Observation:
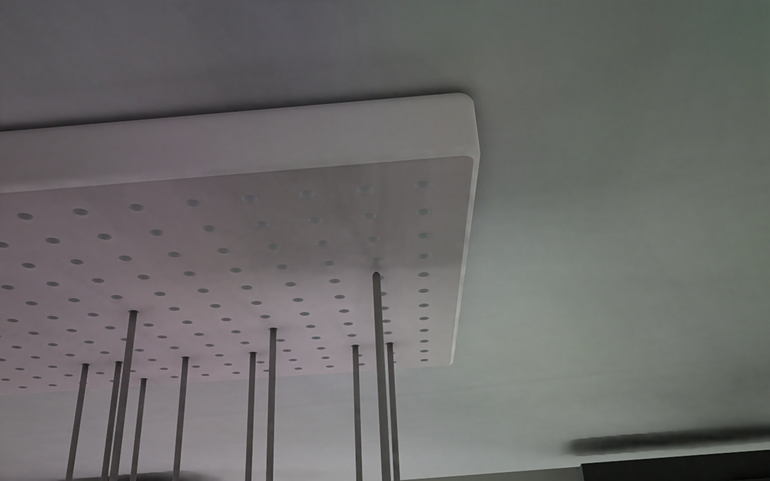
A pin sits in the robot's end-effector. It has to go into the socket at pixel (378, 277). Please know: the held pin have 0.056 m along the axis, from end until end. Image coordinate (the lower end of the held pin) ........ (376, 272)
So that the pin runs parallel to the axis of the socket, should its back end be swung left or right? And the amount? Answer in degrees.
0°
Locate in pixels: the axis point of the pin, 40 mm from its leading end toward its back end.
(385, 466)
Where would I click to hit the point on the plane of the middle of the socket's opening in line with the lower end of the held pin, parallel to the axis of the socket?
(376, 268)
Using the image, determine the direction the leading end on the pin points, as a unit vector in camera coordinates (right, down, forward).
[-0.05, -0.89, 0.45]
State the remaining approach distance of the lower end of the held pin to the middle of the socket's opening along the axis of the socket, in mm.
0.9 mm
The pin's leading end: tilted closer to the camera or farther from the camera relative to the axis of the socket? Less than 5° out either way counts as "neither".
neither
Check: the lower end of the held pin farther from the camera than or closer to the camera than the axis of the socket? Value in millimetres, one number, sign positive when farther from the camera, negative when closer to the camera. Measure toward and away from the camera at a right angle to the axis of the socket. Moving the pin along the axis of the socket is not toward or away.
-5.0
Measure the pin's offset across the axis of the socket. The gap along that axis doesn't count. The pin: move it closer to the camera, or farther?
Farther
